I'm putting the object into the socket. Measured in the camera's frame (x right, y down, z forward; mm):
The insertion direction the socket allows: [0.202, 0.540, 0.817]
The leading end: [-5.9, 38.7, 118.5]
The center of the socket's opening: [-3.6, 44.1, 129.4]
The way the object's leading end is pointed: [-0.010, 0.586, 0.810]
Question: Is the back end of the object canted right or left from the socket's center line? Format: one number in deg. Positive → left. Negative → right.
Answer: -12.2
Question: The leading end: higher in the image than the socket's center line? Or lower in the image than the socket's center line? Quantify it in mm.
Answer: 1.5 mm lower
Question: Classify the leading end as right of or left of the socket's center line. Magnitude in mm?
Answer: 0.2 mm right
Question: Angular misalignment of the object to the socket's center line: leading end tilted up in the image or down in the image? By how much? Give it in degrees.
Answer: 2.4° down
